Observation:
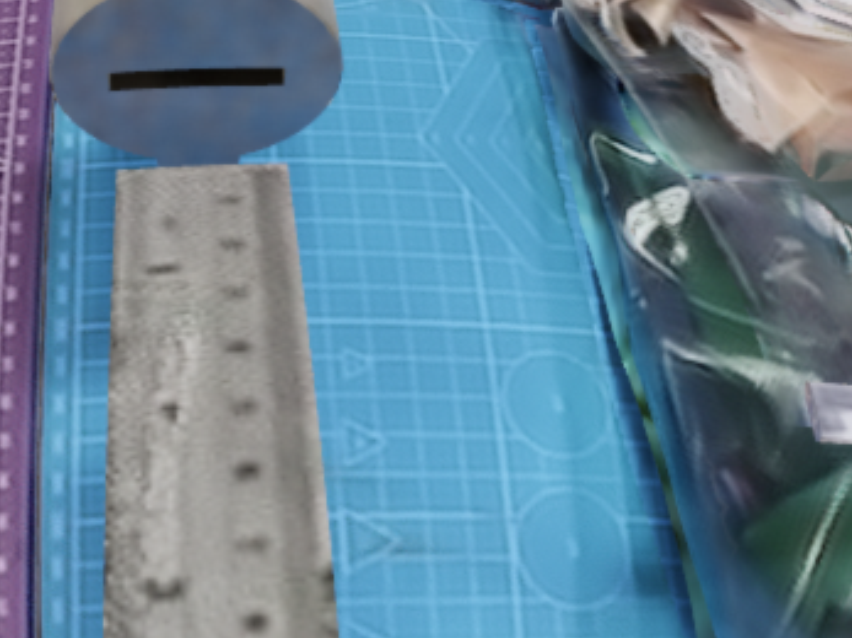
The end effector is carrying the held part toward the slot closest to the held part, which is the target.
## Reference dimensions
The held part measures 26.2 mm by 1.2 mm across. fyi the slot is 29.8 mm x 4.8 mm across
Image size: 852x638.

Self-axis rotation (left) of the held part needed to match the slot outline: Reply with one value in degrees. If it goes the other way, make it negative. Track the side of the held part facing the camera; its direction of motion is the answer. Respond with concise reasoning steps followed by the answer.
Across its leading end, its midline runs from x=117, y=173 to x=287, y=166
Matched to the slot, that would run from x=117, y=172 to x=287, y=167
So it's rolled about 1° left
So: -1
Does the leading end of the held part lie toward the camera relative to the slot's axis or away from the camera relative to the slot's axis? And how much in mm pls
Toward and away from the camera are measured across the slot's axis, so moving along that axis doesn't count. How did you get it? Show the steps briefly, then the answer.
Leading end at x=202, y=168, slot at x=196, y=77
Gap along the axis ≈ 23.8 mm
Pushed straight in, it lands at x=197, y=62
Its miss has a component of 15.8 px toward the camera
Scale that way ≈ 3.83 px/mm
Offset = 15.8 / 3.83 = 4.1 mm
So: 4.1 mm toward
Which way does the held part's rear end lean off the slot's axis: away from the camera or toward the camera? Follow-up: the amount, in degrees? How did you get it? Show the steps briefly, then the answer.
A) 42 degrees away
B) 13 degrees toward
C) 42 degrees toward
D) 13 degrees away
If it were straight, the held part would be seen about 52° from end-on
It's seen about 39° from end-on
Its rear end leans 52 - 39 = 13° toward the camera, so its leading end points away from the camera
So: B
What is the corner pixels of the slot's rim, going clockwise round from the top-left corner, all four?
x=106, y=73, x=285, y=67, x=283, y=85, x=109, y=91
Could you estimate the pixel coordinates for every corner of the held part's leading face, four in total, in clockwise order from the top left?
x=116, y=170, x=287, y=163, x=287, y=168, x=117, y=176
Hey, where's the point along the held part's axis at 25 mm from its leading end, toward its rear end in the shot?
x=206, y=279
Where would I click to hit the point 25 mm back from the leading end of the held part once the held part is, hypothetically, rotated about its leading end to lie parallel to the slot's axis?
x=207, y=303
